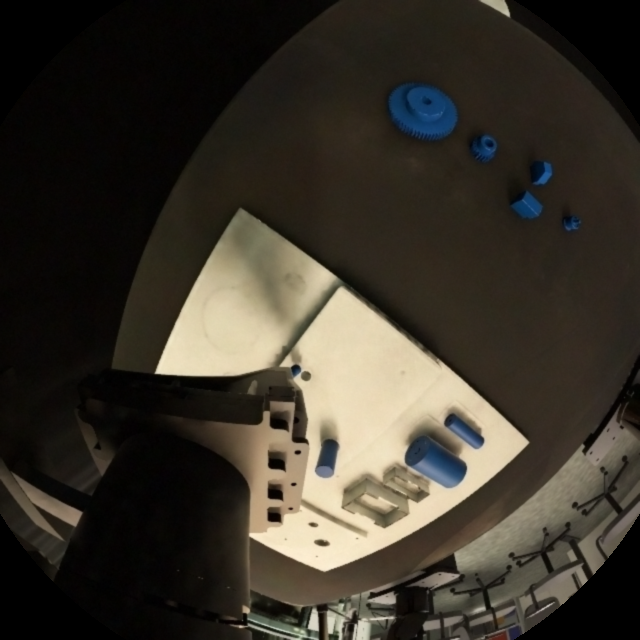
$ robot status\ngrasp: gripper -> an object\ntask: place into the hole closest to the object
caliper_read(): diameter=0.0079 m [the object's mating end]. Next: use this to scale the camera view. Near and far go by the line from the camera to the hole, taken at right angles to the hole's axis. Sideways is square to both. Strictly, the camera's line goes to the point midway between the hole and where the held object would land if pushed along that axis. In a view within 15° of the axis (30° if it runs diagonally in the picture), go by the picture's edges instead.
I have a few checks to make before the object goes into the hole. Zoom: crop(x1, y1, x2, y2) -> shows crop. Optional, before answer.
crop(250, 300, 350, 400)
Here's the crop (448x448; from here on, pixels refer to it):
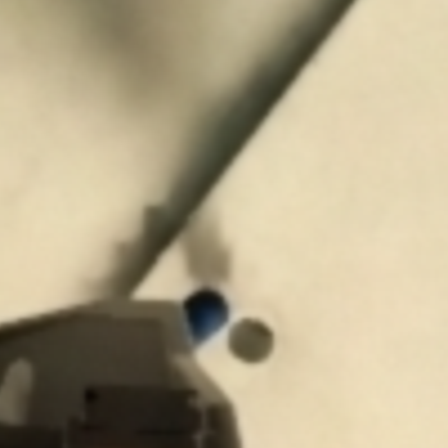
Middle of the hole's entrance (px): [250, 341]
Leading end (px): [209, 308]
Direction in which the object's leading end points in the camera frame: [0.32, -0.17, 0.93]
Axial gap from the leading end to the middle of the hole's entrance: 7 mm
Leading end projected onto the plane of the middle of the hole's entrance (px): [218, 295]
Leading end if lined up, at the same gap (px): [242, 355]
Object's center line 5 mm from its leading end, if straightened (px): [202, 319]
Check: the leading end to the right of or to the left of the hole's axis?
Left
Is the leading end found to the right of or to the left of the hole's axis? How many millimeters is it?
Left, 9 mm
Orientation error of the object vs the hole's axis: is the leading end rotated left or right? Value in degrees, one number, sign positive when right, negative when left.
8.4
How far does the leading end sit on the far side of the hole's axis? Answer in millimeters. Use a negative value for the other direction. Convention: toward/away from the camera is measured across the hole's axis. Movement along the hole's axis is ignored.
-5
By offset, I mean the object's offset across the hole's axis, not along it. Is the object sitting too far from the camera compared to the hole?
No
